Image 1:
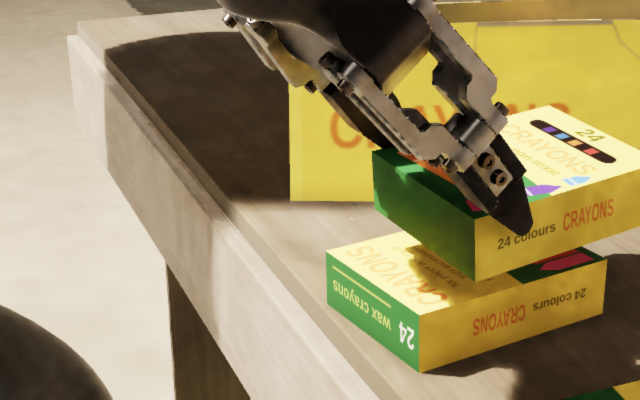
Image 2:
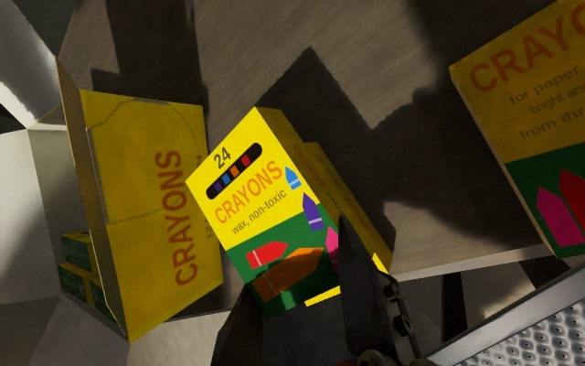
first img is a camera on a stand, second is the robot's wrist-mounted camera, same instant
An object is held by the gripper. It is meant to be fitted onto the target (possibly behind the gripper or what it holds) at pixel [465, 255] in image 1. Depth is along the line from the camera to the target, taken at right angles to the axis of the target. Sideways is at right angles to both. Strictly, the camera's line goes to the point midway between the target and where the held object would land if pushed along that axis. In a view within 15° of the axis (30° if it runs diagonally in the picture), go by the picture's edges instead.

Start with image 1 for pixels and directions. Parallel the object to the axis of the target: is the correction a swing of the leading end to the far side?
No

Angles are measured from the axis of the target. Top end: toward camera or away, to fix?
away

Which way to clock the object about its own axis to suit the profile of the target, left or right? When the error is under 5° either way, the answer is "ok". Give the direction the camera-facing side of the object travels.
ok

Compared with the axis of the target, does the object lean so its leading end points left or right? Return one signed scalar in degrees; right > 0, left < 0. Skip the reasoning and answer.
-1.5

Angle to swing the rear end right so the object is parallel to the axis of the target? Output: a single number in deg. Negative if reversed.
-1.5

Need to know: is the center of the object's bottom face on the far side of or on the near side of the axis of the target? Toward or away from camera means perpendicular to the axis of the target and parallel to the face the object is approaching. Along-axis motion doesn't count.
Far side

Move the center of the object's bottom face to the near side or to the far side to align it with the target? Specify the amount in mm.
Near side, 6 mm
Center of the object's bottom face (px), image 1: [515, 214]
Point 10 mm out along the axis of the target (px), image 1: [466, 233]
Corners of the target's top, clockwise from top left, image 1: [324, 250], [502, 205], [608, 259], [418, 315]
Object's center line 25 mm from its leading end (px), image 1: [520, 160]
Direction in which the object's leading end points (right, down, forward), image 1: [0.00, 0.89, 0.46]
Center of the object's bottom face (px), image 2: [284, 205]
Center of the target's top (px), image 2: [304, 228]
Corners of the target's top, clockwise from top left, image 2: [243, 195], [302, 142], [389, 274], [306, 306]
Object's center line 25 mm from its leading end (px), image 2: [262, 214]
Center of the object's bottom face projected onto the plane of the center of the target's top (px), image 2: [297, 199]
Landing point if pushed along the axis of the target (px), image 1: [512, 251]
